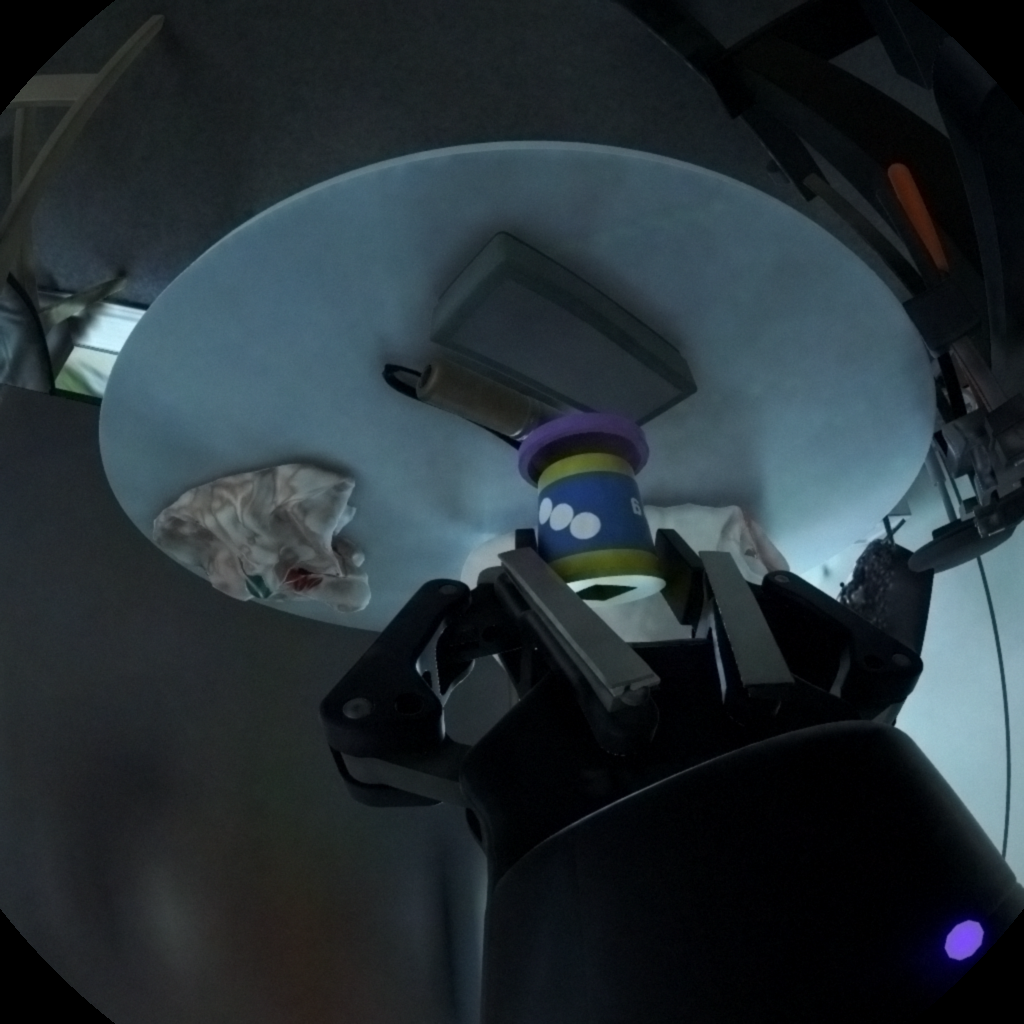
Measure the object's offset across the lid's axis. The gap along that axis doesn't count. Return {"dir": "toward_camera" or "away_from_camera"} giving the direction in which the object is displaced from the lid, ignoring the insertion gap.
{"dir": "away_from_camera"}
